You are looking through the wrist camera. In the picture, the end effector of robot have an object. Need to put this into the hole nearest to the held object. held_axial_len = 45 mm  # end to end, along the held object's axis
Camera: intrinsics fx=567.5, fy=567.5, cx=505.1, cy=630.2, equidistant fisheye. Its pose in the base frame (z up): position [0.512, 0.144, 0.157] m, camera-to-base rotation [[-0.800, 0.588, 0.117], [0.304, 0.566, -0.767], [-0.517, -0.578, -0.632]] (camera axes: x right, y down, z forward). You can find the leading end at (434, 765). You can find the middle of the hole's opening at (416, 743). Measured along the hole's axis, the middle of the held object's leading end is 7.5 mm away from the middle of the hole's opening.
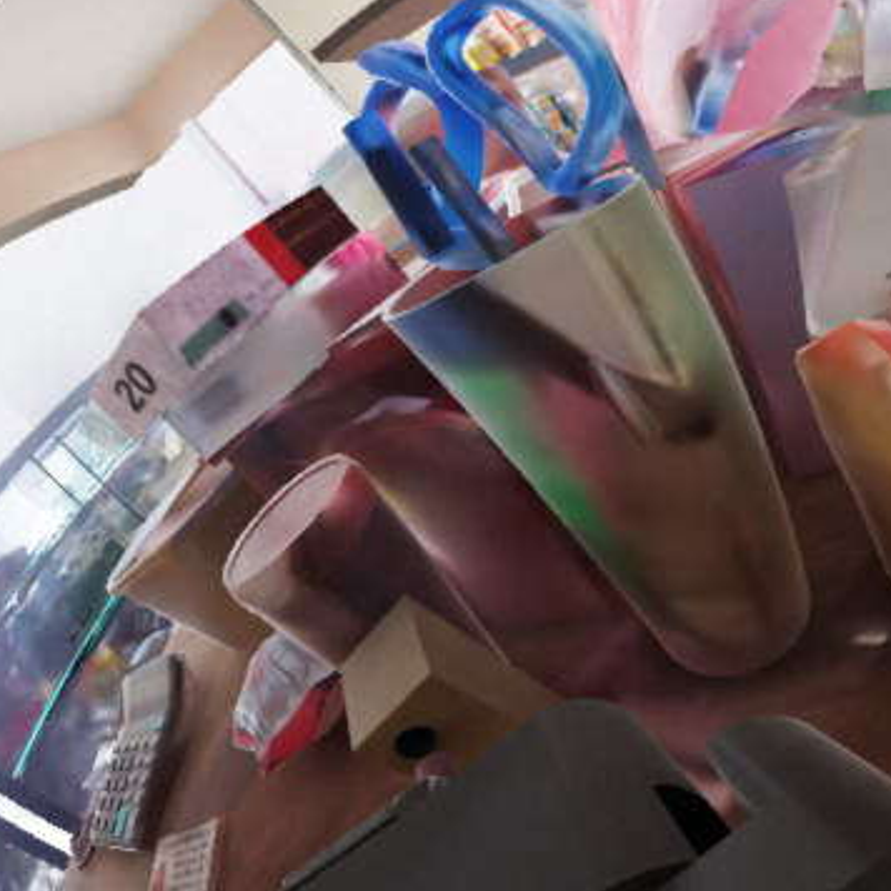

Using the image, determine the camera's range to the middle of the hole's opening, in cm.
14.3 cm

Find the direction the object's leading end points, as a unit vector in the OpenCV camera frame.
[-0.41, -0.59, 0.69]

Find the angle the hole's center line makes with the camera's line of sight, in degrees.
47 deg

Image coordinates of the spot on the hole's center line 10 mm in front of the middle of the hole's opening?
(424, 772)

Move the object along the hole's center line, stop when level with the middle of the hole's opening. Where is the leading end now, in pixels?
(427, 743)

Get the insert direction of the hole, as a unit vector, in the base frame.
[0.00, -1.00, 0.00]

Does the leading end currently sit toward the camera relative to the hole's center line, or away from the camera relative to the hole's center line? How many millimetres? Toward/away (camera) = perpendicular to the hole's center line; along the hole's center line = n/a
Away, 1.3 mm

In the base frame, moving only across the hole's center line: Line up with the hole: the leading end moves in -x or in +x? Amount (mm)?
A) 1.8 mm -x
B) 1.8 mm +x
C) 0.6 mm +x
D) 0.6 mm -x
B

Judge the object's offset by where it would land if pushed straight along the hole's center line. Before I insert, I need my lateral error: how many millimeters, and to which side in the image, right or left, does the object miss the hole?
2.7 mm, right

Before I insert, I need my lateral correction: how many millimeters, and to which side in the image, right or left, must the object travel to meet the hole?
2.7 mm, left

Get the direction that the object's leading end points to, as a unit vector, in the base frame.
[0.06, -0.99, 0.12]

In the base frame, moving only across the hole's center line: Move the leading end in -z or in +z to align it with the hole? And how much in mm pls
+z, 2.4 mm

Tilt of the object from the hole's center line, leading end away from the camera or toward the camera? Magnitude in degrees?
Toward, 4 deg

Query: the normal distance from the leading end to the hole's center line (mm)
3.0 mm
